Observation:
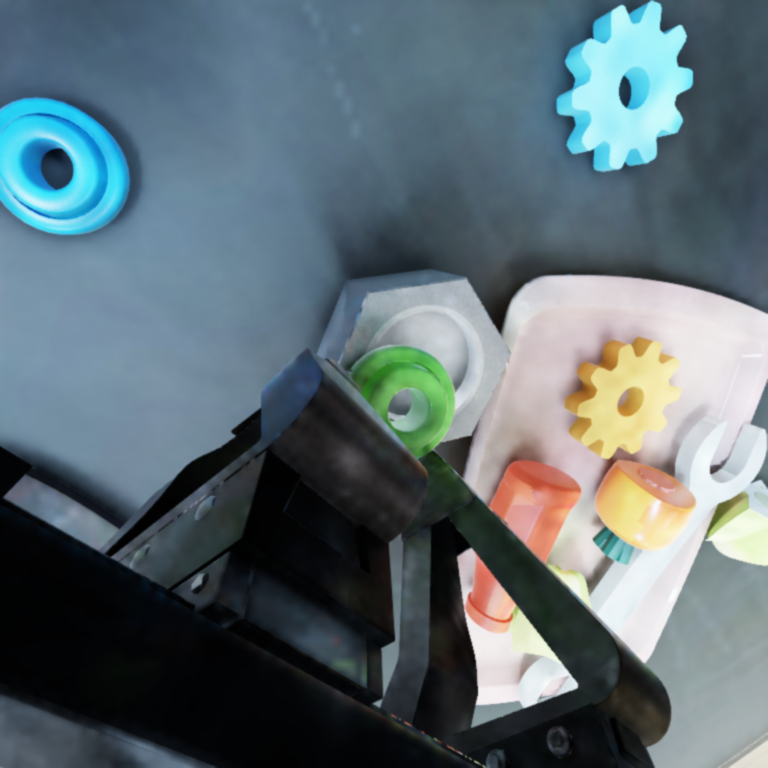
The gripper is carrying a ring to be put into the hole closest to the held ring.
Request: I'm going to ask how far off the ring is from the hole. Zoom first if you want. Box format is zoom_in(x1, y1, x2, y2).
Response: zoom_in(130, 240, 510, 620)
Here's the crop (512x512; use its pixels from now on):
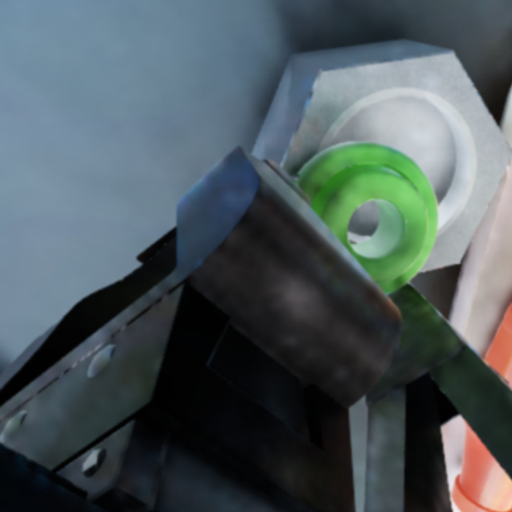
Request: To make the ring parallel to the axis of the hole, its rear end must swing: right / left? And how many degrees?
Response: Left, 3°
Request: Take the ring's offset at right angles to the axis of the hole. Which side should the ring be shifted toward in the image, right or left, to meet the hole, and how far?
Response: Right, 13.2 mm
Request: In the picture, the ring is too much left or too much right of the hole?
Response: Too much left
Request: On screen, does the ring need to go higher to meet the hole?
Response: Yes
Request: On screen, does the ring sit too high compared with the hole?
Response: No
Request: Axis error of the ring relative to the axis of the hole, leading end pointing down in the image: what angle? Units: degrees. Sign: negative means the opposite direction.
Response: +10
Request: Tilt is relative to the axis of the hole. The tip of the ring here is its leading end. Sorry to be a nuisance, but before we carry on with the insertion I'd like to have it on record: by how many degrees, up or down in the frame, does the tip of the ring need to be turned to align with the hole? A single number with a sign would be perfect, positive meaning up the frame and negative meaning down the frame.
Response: +10°
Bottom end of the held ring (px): (354, 218)
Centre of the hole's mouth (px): (397, 175)
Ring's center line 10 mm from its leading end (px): (371, 227)
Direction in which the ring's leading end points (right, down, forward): [-0.32, -0.14, 0.94]
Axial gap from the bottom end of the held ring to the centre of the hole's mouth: 8.6 mm
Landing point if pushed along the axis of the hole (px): (344, 206)
